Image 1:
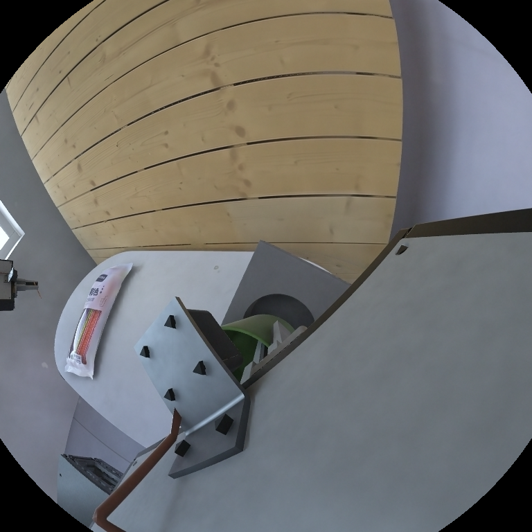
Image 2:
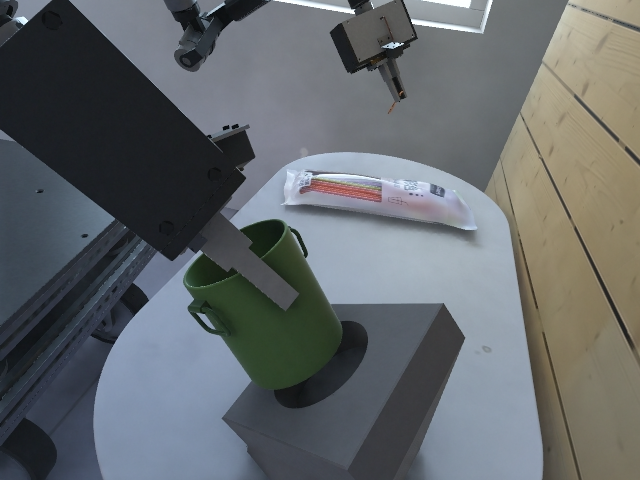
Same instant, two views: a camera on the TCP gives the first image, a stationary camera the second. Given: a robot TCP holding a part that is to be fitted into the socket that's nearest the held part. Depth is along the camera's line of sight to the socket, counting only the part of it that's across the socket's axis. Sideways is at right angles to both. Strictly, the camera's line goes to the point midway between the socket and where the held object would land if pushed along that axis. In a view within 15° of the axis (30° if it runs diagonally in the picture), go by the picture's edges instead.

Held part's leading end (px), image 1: [264, 350]
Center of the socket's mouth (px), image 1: [277, 331]
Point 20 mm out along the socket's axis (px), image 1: [273, 337]
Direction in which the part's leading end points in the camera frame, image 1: [0.24, 0.12, 0.96]
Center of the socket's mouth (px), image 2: [319, 361]
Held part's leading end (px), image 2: [295, 348]
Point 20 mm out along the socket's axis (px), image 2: [303, 341]
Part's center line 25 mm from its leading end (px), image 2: [280, 323]
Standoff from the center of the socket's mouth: 8.2 mm
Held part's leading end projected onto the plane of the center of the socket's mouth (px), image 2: [301, 356]
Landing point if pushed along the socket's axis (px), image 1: [266, 347]
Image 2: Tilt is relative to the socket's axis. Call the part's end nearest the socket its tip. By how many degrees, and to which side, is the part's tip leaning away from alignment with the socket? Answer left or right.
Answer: 6 degrees, left
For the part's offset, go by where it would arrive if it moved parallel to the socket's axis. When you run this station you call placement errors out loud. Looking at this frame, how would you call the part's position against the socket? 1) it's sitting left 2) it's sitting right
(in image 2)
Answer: 1
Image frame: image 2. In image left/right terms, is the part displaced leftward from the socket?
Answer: Yes
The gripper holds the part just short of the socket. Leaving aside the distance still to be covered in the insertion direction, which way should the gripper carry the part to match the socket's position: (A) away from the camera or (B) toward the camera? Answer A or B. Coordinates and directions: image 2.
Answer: B
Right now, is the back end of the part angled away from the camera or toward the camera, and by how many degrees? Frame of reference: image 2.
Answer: Toward the camera, 5 degrees
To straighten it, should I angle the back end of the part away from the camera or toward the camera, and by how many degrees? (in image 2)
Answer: Away from the camera, 5 degrees
